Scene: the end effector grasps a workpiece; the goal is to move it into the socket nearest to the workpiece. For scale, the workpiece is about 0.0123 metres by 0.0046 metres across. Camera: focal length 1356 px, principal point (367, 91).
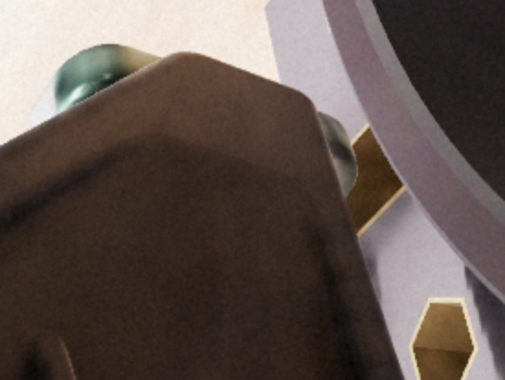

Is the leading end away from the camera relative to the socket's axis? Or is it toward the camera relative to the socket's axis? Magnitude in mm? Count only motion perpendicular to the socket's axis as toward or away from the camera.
2.9 mm toward

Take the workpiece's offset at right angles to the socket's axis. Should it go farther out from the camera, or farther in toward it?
Farther out from the camera, 2.9 mm.

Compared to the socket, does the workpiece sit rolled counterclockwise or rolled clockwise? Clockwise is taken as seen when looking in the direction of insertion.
counterclockwise

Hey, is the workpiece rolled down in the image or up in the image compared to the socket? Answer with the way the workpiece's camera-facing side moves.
up

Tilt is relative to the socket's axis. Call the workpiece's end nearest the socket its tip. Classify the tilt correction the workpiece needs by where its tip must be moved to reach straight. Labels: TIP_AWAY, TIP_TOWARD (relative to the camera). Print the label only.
TIP_TOWARD

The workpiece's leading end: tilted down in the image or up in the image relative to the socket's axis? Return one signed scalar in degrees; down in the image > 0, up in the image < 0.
5.6

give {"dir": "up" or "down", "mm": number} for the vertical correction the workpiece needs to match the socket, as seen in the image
{"dir": "up", "mm": 4.4}

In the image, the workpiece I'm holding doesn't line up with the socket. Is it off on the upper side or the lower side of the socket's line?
lower
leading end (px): (330, 192)
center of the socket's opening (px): (389, 151)
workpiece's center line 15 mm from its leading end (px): (172, 145)
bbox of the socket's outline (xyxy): [333, 60, 452, 239]
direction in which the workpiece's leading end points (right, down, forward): [0.78, 0.28, 0.55]

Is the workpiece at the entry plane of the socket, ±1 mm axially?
no
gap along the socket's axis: 6.9 mm
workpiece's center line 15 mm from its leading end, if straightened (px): (165, 163)
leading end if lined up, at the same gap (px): (322, 137)
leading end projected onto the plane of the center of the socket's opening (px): (398, 205)
